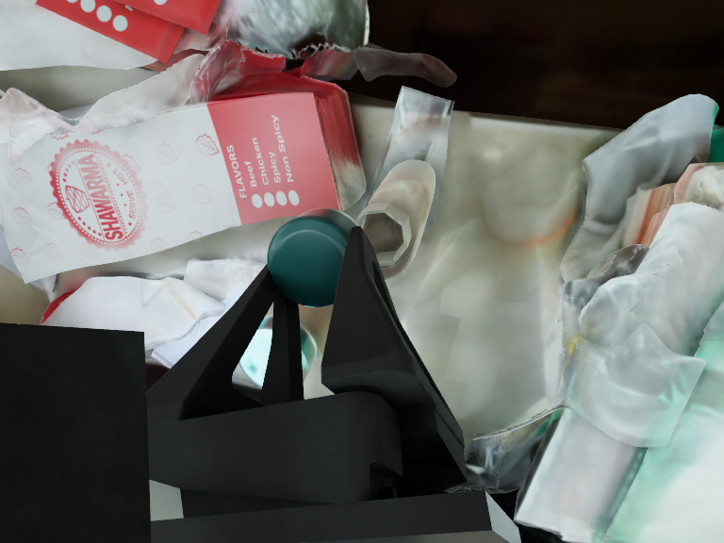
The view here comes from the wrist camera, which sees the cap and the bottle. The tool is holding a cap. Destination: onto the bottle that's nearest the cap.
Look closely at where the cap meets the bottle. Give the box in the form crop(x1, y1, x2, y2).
crop(210, 120, 450, 360)
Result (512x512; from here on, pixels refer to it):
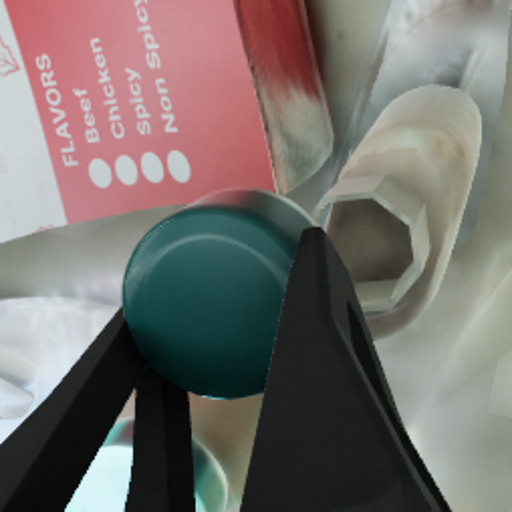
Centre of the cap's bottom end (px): [248, 276]
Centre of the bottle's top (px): [357, 254]
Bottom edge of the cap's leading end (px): [249, 360]
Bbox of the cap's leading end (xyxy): [163, 186, 336, 360]
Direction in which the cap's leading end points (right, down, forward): [0.19, -0.31, 0.93]
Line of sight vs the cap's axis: 22°
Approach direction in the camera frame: [0.22, -0.36, 0.91]
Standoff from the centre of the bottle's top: 2.97 cm
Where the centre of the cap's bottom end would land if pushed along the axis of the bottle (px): [287, 235]
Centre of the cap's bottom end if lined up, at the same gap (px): [329, 298]
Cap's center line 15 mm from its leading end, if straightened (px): [223, 302]
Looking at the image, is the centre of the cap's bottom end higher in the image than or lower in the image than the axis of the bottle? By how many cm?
0.34 cm higher
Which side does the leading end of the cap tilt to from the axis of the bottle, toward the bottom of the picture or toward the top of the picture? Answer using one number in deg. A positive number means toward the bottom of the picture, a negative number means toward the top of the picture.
3
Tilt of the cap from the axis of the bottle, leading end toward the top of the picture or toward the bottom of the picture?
Down
